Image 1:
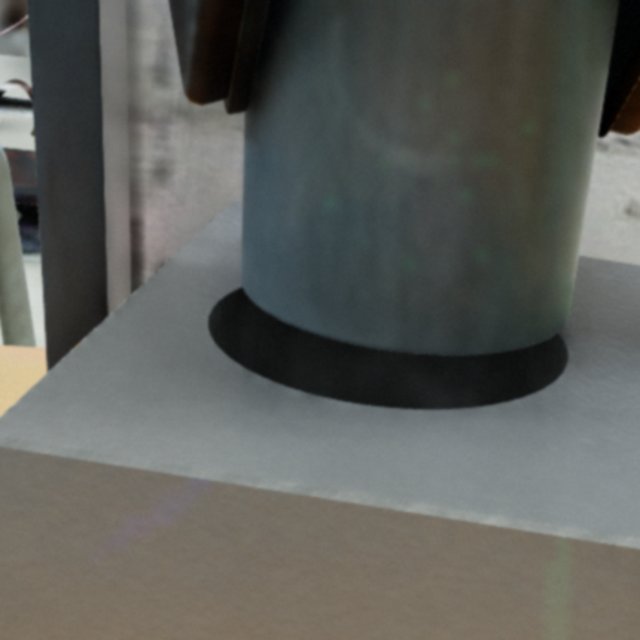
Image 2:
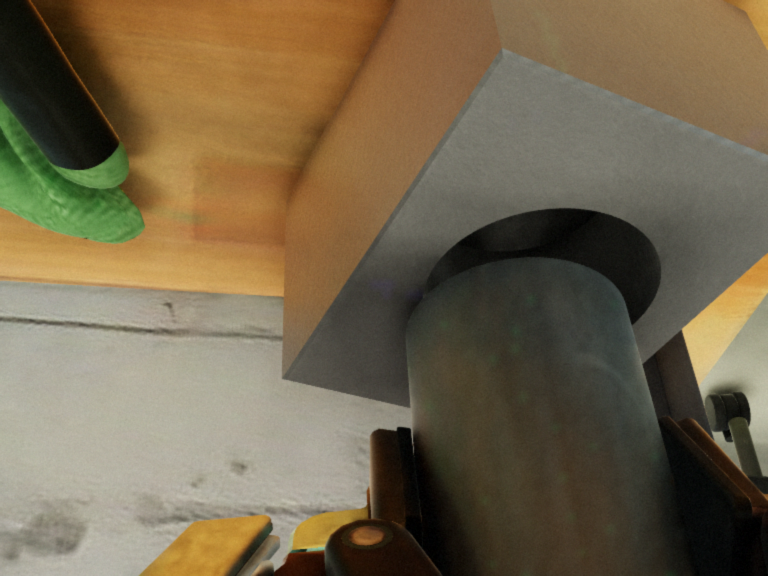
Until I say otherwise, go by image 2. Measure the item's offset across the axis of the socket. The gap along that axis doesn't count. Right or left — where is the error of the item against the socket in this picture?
Left

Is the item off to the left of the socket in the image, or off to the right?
It's off to the left.

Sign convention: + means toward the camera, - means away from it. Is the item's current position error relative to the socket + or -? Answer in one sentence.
The error is -.

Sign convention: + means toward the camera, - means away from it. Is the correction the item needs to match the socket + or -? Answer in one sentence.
The correction is +.

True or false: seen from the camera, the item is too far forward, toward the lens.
False
